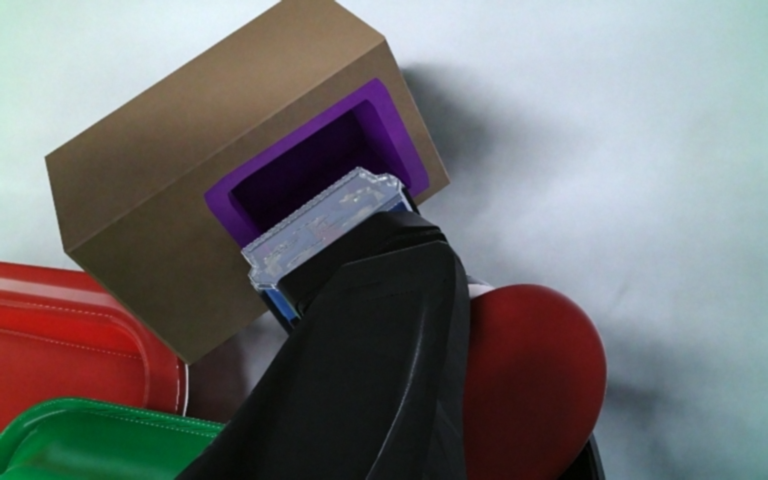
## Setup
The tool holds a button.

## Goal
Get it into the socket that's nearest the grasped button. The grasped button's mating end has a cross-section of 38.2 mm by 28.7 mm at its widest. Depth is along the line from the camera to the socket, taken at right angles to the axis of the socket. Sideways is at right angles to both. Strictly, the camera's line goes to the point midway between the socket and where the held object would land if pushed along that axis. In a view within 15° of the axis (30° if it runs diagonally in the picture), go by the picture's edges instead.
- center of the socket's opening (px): (325, 189)
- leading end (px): (330, 253)
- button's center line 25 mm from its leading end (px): (375, 293)
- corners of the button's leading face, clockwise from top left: (239, 250), (359, 165), (410, 255), (302, 337)
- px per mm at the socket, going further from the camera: 3.4
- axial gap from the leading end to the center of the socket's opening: 9.3 mm
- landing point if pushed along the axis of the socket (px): (315, 232)
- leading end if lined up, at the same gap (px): (340, 208)
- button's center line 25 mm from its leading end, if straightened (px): (376, 317)

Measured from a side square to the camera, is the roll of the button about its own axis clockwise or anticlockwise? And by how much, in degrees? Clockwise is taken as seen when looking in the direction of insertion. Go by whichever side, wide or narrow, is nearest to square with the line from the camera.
14° clockwise

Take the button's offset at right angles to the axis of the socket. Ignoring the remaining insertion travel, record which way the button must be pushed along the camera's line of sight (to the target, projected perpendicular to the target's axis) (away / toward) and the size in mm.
Toward, 8.8 mm

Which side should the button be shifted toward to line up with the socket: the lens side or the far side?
the lens side

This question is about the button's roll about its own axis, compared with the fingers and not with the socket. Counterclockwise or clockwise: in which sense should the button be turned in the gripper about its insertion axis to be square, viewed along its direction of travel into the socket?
Counterclockwise

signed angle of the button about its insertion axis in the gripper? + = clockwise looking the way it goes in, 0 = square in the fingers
+7°

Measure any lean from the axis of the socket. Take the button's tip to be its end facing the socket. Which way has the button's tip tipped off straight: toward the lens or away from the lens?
Away from the lens, by 12°.

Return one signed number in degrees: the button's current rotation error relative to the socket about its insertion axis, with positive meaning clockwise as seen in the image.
2

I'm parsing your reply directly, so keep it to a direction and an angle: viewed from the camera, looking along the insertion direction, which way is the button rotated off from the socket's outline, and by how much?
clockwise 2°
